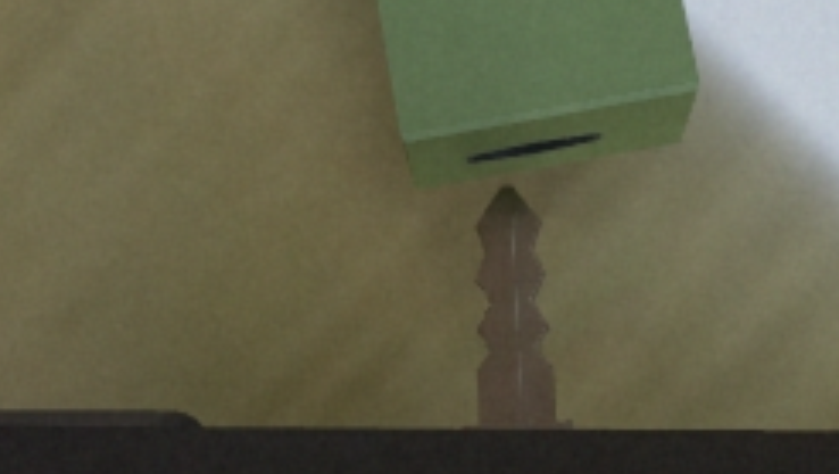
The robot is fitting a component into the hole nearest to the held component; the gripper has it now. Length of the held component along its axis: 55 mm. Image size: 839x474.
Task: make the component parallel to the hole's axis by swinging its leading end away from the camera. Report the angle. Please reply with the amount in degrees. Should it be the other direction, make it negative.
-7
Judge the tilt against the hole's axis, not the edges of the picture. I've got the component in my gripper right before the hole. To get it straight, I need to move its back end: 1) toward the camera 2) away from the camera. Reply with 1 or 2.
2
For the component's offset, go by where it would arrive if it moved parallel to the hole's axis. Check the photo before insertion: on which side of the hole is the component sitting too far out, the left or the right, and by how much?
The left, 3 mm
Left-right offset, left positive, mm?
3 mm
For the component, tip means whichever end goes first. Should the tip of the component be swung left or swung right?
It should be swung left.
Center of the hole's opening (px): (533, 148)
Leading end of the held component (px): (506, 187)
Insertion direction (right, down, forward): [-0.16, -0.97, 0.18]
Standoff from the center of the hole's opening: 3 mm
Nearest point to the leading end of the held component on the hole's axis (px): (539, 181)
